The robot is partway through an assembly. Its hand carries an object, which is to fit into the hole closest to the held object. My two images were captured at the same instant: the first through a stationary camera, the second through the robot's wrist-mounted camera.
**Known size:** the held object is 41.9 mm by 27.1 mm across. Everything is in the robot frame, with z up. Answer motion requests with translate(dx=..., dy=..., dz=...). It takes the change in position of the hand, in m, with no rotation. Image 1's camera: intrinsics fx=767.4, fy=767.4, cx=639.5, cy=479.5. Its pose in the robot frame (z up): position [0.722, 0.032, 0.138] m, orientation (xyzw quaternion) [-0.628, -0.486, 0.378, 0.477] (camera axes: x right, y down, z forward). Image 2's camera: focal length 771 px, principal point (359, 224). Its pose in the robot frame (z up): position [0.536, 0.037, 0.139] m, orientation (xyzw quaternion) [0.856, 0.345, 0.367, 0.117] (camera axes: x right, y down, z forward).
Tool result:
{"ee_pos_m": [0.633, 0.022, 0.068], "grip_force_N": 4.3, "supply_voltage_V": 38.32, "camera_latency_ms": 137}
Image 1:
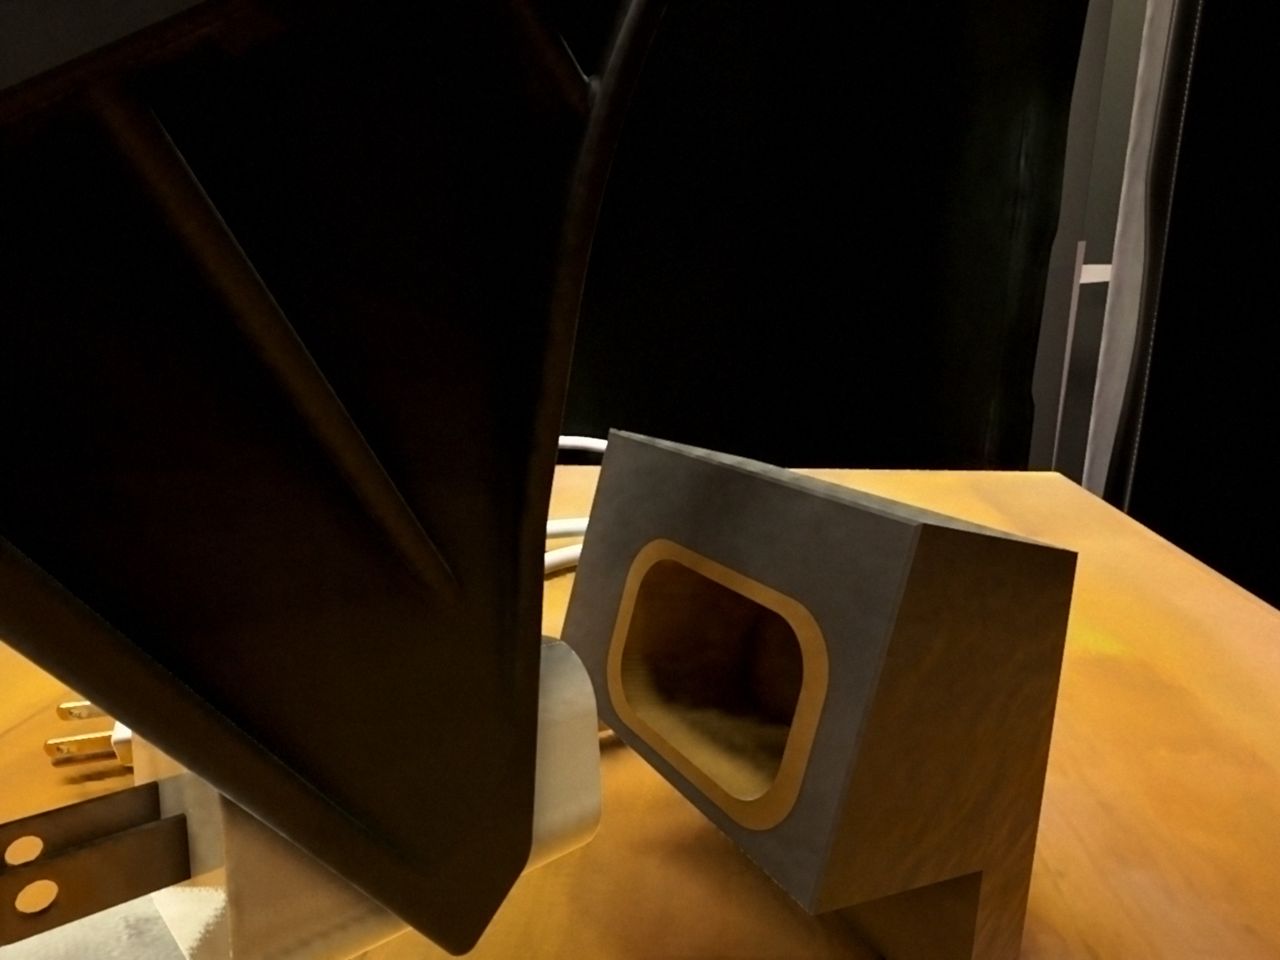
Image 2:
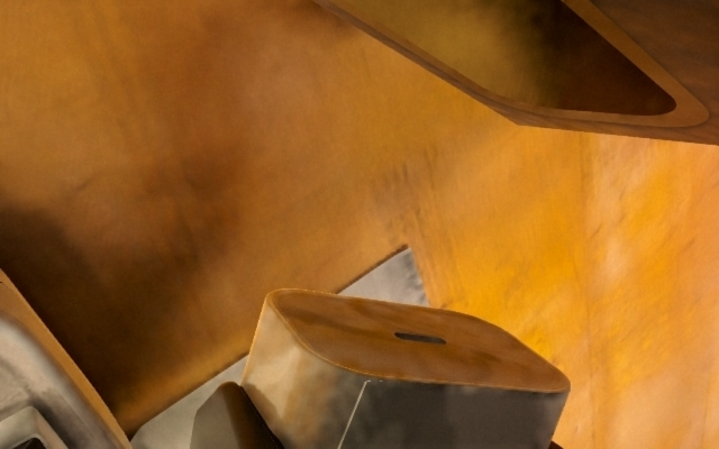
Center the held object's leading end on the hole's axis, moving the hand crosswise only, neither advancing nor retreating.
translate(dx=-0.006, dy=0.000, dz=0.005)
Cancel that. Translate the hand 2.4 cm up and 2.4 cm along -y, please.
translate(dx=0.000, dy=-0.024, dz=0.024)
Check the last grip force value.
4.3 N
